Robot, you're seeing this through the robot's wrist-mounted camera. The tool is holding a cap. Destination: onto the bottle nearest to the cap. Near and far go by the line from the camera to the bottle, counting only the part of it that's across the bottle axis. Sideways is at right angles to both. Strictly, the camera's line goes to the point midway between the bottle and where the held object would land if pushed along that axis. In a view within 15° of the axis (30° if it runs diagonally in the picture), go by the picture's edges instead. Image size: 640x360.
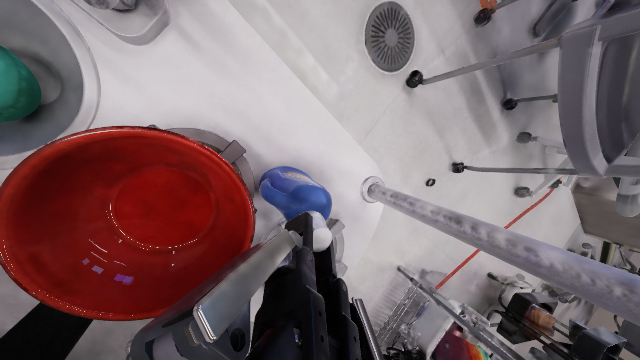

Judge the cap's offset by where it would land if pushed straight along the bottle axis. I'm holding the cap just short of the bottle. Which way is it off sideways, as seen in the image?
Left.
